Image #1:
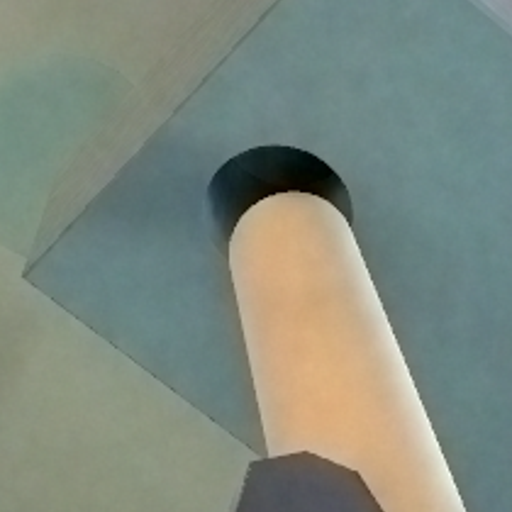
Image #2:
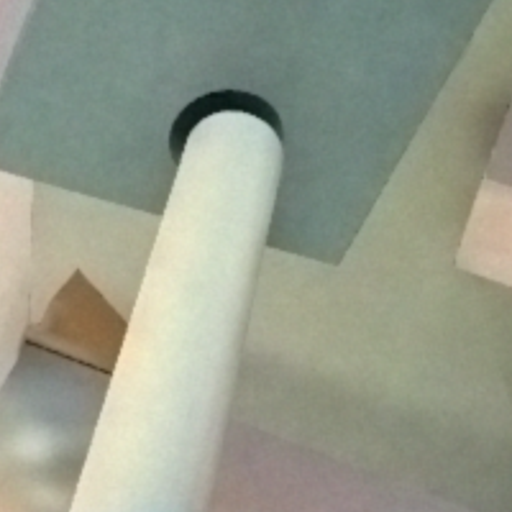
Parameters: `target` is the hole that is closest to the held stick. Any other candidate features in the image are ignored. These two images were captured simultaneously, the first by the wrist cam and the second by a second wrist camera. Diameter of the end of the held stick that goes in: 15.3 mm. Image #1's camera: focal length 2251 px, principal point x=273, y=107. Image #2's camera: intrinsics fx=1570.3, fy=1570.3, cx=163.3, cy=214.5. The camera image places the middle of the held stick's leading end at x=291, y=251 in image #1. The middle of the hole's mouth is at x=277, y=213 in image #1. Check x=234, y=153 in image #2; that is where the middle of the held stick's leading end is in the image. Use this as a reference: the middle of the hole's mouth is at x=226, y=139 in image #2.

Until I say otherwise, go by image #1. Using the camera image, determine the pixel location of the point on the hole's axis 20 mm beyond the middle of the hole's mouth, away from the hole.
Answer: x=267, y=291
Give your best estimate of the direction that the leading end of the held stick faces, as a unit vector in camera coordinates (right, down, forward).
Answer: [-0.09, -0.22, 0.97]
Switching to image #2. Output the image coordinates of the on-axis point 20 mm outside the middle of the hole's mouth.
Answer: x=238, y=214
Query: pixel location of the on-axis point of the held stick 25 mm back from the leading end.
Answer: x=211, y=241
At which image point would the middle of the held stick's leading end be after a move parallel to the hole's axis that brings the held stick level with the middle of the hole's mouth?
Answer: x=230, y=126
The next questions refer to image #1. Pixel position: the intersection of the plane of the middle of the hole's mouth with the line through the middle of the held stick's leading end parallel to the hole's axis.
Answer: x=294, y=223
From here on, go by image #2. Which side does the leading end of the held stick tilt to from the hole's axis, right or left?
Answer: Right
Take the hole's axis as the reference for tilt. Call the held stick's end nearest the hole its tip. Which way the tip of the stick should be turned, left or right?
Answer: It should be turned to the left.
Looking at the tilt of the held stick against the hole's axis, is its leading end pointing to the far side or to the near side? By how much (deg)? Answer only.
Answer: Far side, 7 degrees
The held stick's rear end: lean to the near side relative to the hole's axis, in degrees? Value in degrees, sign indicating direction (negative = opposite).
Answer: 7
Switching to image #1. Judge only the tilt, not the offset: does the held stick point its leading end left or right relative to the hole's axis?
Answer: Left
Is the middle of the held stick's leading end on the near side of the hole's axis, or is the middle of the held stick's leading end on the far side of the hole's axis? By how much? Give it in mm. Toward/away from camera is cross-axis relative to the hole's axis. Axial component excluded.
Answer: Far side, 1.1 mm
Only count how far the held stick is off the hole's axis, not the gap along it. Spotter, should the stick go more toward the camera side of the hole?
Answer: Yes
